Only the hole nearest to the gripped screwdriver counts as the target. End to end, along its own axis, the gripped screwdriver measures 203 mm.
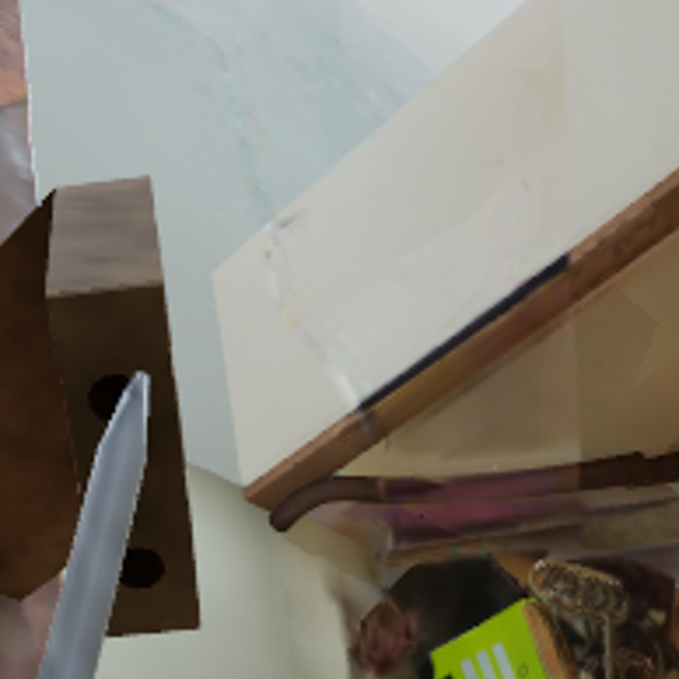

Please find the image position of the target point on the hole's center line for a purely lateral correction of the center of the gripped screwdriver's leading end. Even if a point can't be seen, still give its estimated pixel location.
[115, 409]
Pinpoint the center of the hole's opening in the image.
[115, 399]
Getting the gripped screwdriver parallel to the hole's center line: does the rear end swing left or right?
Right
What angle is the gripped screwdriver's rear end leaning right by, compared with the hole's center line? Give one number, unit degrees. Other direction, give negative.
-13
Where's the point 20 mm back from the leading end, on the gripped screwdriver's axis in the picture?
[105, 509]
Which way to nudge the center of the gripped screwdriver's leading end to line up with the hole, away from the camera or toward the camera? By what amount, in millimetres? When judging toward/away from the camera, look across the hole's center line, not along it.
Away, 4.3 mm
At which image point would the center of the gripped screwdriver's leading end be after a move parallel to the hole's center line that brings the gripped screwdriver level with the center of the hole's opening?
[139, 367]
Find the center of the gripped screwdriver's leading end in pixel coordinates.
[140, 377]
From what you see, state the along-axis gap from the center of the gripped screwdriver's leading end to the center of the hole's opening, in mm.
2.5 mm
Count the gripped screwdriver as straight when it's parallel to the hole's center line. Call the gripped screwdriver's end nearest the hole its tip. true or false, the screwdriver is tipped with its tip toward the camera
true
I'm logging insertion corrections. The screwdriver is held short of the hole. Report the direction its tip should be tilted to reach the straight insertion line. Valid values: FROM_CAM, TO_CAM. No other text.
FROM_CAM
